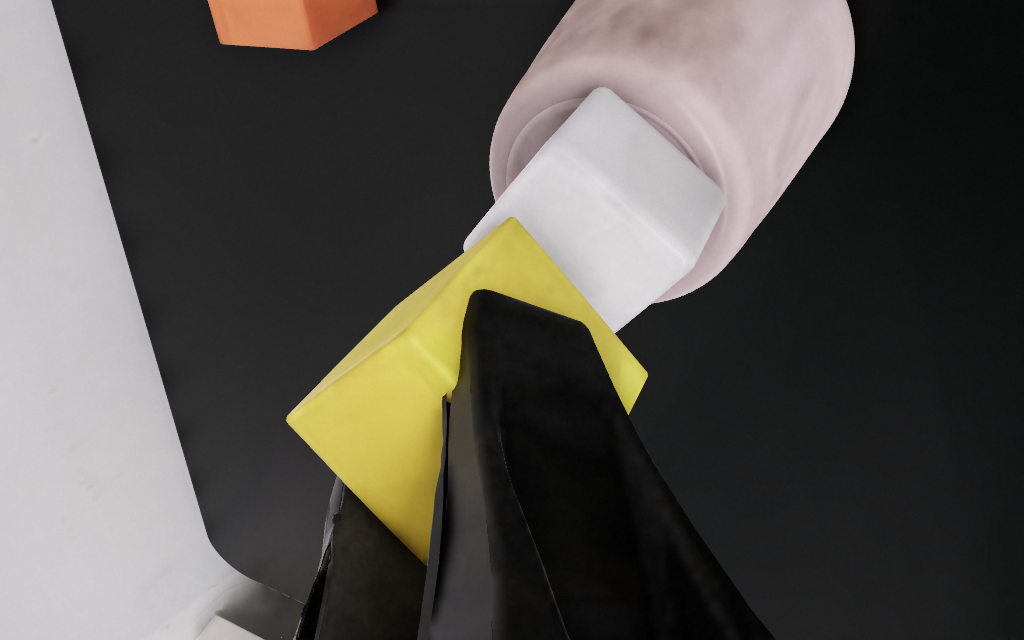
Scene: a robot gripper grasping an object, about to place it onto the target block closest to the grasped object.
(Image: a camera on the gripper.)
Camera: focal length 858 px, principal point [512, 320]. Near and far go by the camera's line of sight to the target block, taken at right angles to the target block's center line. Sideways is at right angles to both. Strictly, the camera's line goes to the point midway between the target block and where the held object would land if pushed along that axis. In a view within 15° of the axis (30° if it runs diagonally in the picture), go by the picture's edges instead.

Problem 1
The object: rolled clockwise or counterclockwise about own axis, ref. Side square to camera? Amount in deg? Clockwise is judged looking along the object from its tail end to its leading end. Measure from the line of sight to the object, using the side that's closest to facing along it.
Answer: Clockwise, 15.7 degrees
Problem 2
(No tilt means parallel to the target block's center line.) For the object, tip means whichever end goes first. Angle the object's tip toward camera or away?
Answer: toward
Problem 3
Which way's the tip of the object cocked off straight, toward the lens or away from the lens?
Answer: Away
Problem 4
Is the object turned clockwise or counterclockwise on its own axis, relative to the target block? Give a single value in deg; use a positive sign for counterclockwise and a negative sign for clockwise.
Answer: -9.1
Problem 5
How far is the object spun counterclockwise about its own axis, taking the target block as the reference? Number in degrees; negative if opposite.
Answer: -9.1
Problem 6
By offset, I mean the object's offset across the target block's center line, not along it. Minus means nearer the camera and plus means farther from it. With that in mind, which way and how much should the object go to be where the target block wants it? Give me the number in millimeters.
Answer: -8.8 mm
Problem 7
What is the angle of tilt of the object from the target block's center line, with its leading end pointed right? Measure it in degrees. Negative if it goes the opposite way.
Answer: 1.2
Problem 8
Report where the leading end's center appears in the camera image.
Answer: [517, 338]
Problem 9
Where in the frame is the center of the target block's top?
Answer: [567, 260]
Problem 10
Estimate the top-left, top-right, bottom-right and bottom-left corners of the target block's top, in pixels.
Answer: [549, 141], [694, 267], [583, 361], [457, 254]
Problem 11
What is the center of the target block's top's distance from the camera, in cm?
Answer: 15.3 cm
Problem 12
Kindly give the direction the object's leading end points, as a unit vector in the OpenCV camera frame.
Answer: [0.41, -0.53, 0.74]
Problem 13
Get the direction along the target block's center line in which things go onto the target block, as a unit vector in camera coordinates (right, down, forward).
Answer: [0.41, -0.57, 0.72]
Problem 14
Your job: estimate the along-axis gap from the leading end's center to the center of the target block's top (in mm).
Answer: 14.4 mm
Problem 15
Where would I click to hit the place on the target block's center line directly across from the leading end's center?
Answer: [536, 305]
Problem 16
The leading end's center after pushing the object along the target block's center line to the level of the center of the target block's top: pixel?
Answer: [549, 292]
